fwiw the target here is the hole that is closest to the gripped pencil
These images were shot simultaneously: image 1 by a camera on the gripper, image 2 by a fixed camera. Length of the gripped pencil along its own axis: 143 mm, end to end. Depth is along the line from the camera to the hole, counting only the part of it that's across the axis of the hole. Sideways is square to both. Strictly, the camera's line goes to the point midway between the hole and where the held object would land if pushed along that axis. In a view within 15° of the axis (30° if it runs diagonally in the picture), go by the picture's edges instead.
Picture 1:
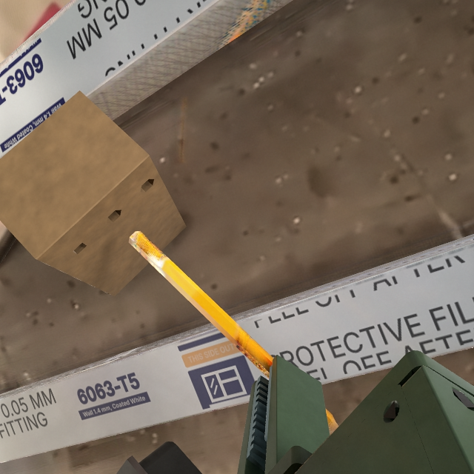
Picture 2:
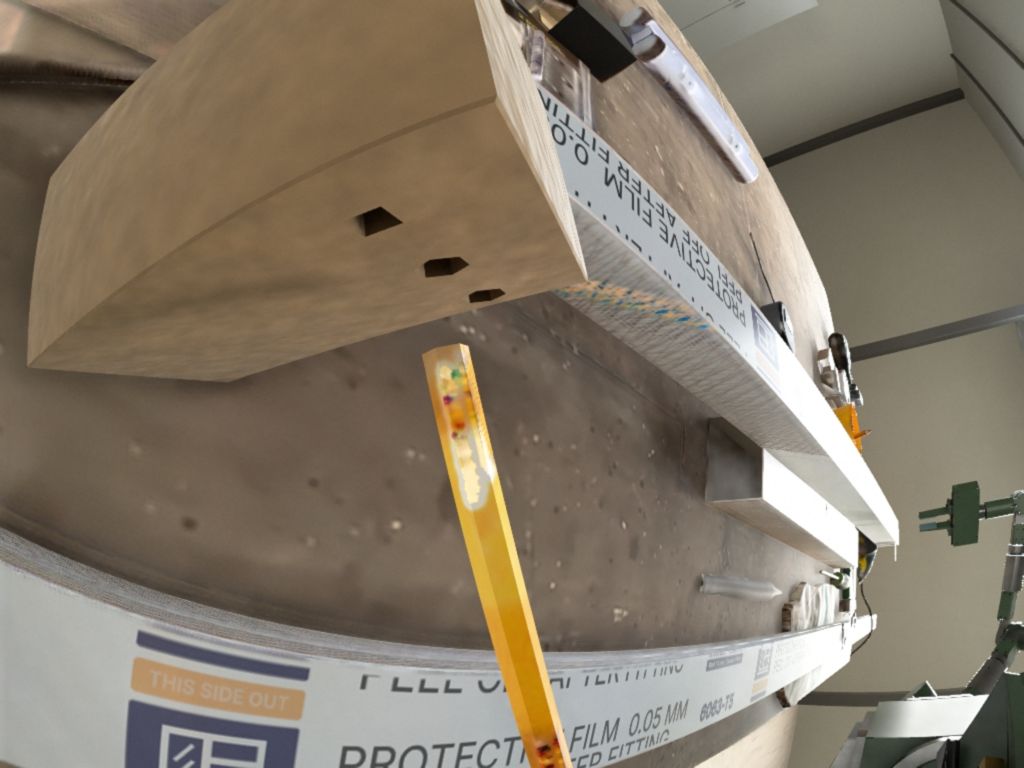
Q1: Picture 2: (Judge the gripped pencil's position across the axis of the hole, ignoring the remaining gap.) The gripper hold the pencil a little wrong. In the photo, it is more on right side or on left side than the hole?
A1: Left side

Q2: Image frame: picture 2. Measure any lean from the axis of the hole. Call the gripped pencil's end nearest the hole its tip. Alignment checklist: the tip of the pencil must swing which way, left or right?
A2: right

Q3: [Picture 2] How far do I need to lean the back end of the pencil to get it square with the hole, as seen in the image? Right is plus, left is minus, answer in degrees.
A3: -3°

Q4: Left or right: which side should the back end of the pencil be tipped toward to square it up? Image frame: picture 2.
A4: Left
